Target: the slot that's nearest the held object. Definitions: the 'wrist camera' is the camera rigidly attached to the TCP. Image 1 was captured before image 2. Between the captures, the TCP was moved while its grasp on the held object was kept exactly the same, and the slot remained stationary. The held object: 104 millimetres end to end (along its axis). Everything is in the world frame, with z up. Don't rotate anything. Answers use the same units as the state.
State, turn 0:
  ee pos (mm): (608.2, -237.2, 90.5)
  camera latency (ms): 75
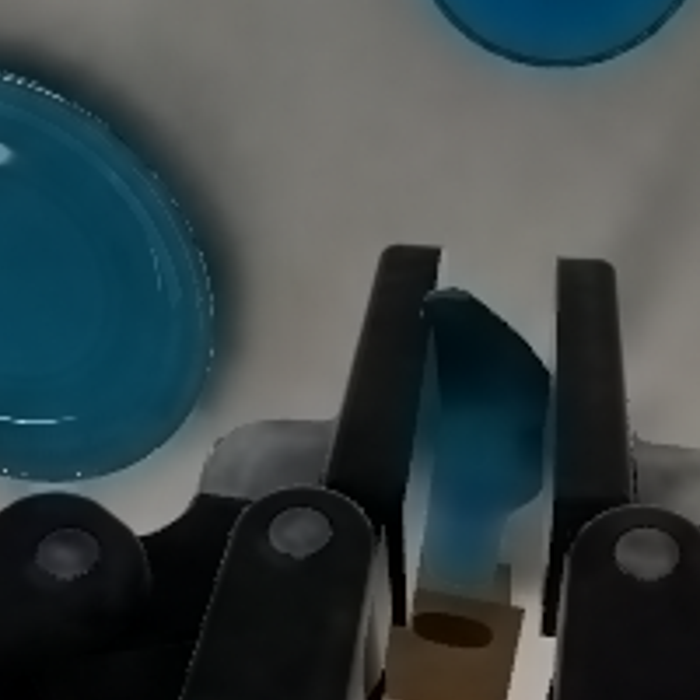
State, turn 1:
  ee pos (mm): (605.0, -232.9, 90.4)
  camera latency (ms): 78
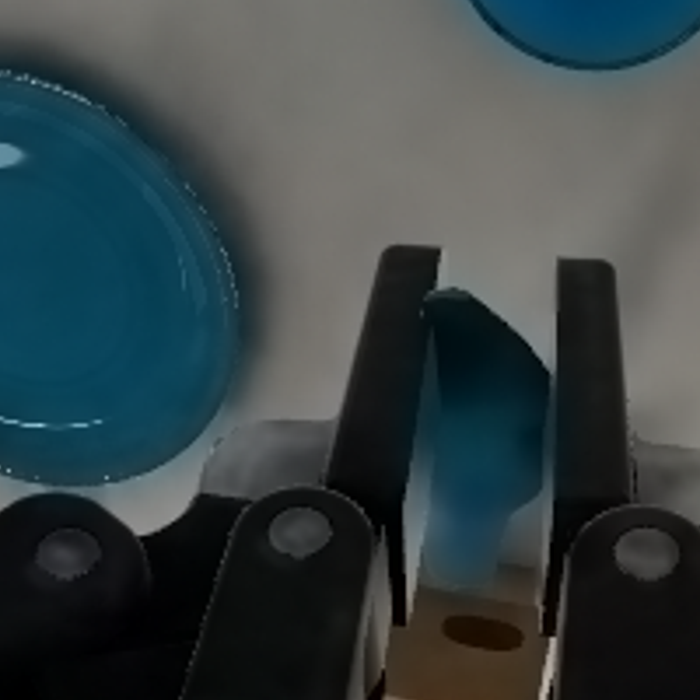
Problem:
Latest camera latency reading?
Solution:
78 ms
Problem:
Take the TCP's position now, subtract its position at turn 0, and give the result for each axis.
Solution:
(-3.2, 4.3, -0.1)
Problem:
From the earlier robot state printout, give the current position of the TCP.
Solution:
(605.0, -232.9, 90.4)
